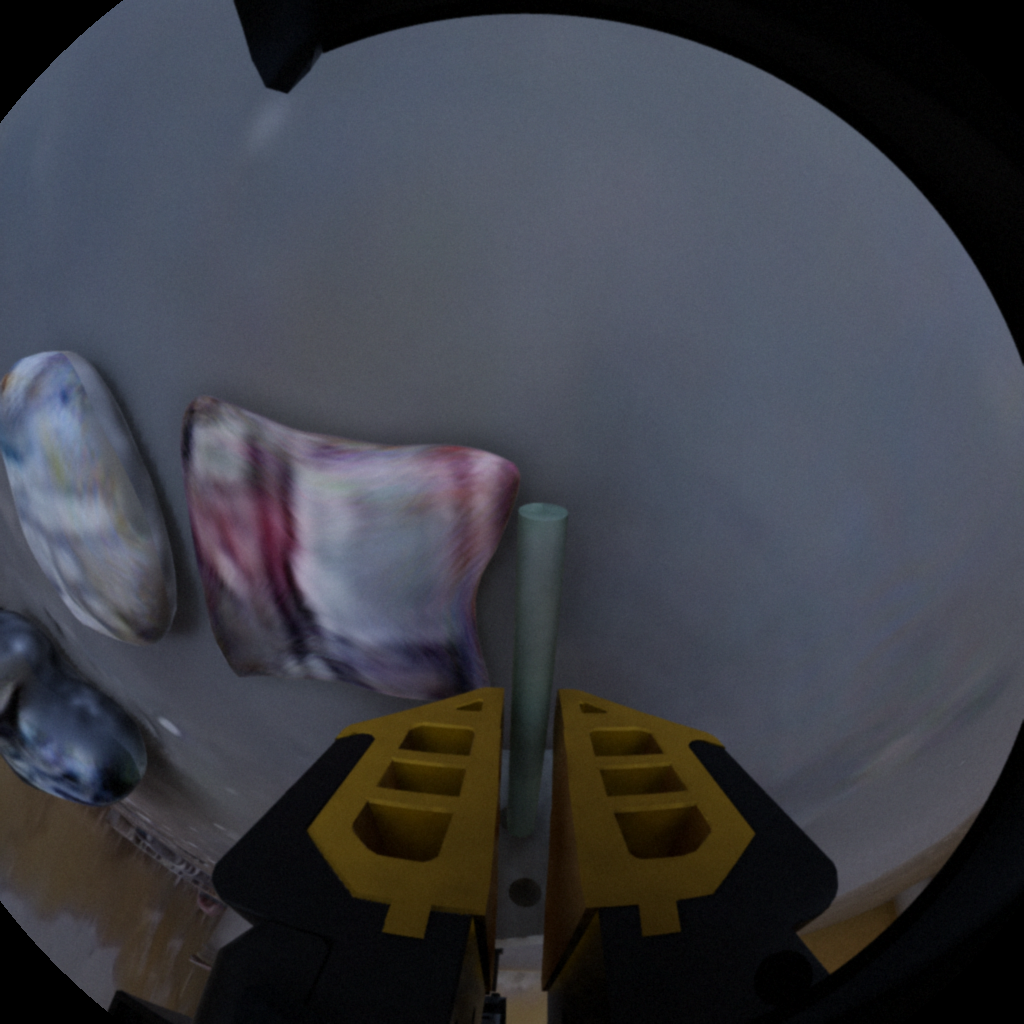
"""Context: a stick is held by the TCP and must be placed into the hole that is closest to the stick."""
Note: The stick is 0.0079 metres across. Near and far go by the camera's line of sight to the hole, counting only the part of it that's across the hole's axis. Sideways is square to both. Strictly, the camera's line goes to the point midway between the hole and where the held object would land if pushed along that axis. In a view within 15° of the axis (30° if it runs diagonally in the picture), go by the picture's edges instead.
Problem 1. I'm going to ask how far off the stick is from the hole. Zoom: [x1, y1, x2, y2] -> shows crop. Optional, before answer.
[460, 740, 610, 890]
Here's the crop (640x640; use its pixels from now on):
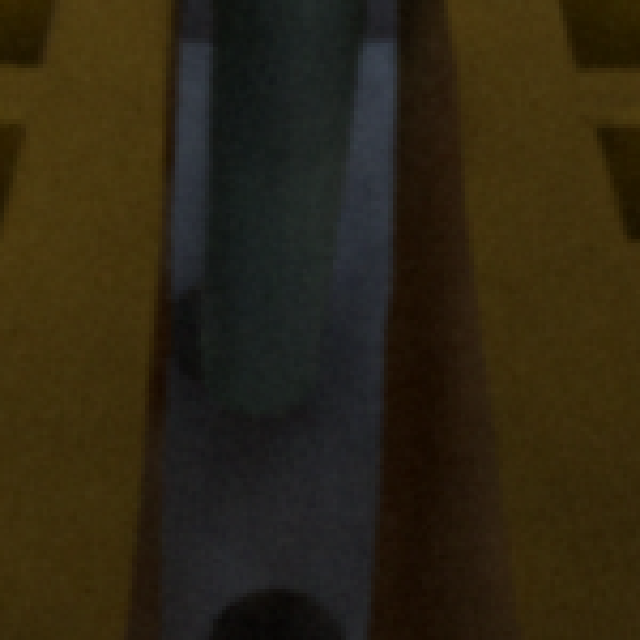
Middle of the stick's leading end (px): (259,365)
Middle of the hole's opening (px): (227,336)
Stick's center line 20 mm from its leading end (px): (272,217)
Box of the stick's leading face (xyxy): [199, 318, 319, 414]
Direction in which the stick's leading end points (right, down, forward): [-0.03, 0.93, 0.36]

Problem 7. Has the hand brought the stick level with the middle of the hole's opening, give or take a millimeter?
No
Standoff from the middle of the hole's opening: 9.6 mm
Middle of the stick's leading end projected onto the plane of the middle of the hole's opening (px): (225,408)

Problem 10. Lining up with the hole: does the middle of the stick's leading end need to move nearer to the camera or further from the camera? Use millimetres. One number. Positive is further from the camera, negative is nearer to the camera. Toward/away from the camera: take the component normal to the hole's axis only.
5.2

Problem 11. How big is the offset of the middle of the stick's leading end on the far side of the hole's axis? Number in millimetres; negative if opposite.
-5.2
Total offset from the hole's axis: 6.1 mm
